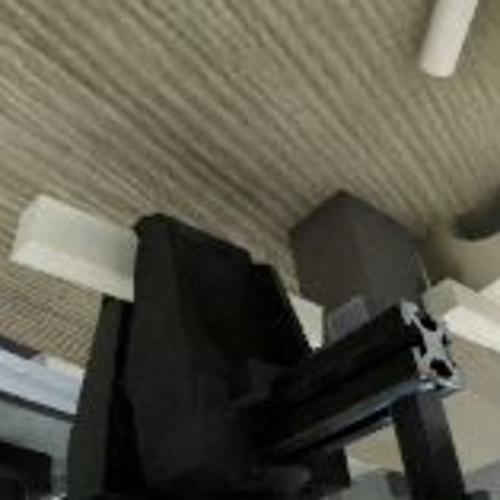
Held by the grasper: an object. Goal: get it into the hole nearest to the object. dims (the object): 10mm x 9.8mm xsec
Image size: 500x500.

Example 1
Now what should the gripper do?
Turn the object 15° counterclockwise, as seen from its tail end. Shift the object 4 mm up in the image and 3 mm away from the camera. Then push it straight in.

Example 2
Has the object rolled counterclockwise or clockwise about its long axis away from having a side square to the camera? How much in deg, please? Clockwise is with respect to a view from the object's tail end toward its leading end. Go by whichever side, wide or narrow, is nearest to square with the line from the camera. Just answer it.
counterclockwise, 26°

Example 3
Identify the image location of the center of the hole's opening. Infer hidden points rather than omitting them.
(348, 327)

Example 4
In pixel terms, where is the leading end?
(308, 330)

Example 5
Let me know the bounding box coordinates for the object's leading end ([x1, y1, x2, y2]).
[293, 305, 323, 354]

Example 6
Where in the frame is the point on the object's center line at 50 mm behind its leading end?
(119, 262)

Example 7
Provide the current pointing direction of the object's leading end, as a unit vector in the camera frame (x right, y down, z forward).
[0.71, 0.33, 0.62]

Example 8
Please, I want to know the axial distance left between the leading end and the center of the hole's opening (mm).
16 mm

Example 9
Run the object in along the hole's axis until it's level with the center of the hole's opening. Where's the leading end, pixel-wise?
(351, 344)

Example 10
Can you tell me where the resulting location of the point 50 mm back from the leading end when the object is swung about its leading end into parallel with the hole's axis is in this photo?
(119, 265)
